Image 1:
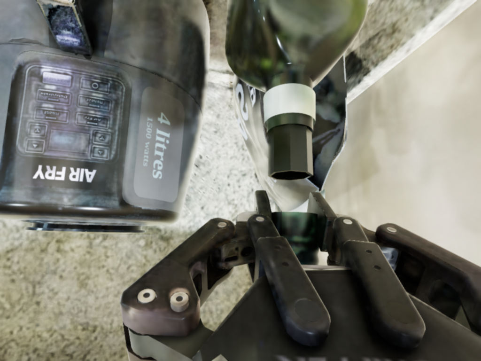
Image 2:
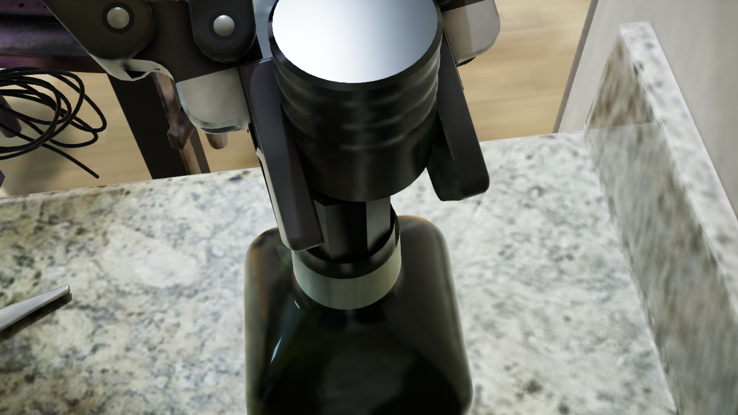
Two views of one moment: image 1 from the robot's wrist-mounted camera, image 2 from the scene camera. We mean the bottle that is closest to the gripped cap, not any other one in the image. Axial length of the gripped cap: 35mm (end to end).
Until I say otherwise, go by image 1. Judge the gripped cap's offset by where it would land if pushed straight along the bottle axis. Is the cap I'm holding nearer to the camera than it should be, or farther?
It's farther than it should be.

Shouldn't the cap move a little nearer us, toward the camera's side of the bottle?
Yes

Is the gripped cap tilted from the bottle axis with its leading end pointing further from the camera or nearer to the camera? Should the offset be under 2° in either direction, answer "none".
none
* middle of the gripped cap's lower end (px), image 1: (291, 214)
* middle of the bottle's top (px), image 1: (290, 175)
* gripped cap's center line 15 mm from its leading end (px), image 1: (291, 239)
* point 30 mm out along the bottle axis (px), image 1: (291, 228)
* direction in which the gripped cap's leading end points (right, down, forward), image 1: [0.03, -0.98, 0.21]
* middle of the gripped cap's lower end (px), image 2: (360, 140)
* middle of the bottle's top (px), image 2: (339, 162)
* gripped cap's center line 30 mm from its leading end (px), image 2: (355, 41)
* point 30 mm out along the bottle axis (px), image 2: (332, 79)
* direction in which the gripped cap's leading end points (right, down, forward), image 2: [0.02, 0.52, 0.85]
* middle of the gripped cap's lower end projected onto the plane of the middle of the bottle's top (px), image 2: (362, 194)
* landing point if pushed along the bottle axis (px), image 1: (290, 179)
